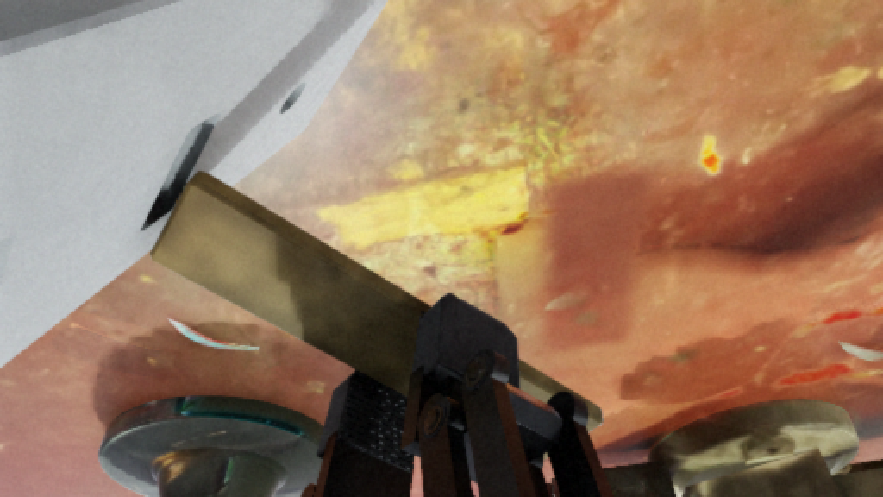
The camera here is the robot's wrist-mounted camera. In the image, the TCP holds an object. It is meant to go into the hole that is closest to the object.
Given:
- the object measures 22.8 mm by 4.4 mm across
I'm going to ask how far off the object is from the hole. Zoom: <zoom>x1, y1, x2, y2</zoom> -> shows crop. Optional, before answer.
<zoom>0, 10, 460, 470</zoom>
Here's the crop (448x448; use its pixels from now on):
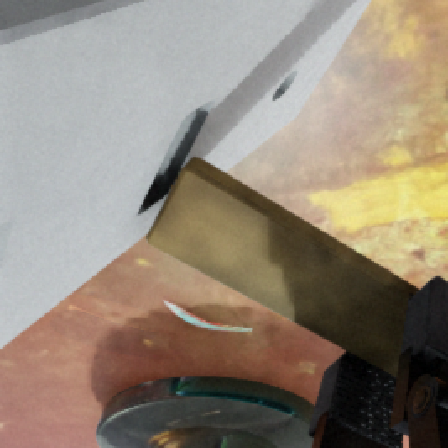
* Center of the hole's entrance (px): (174, 160)
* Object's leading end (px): (167, 199)
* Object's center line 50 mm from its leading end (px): (390, 325)
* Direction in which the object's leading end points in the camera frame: [-0.81, -0.51, -0.30]
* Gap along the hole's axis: 2.7 mm
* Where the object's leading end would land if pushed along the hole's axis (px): (155, 189)
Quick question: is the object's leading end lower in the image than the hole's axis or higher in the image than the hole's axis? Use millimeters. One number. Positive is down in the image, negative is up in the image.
6.3
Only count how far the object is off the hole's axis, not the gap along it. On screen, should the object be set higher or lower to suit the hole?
higher
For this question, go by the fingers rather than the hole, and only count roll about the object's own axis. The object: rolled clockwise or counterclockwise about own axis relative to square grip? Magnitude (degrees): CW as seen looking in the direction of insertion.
Clockwise, 2°
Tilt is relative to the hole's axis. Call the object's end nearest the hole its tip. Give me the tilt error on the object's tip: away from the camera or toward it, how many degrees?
Toward the camera, 8°
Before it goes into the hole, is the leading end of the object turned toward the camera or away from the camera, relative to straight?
toward
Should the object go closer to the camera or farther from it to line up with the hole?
Closer
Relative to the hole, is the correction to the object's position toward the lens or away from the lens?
Toward the lens
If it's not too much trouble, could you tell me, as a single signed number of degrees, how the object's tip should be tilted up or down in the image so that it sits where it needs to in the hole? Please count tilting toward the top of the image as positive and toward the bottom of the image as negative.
+8°
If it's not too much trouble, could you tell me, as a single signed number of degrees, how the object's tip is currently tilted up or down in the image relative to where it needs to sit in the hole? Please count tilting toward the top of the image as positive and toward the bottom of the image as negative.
-8°
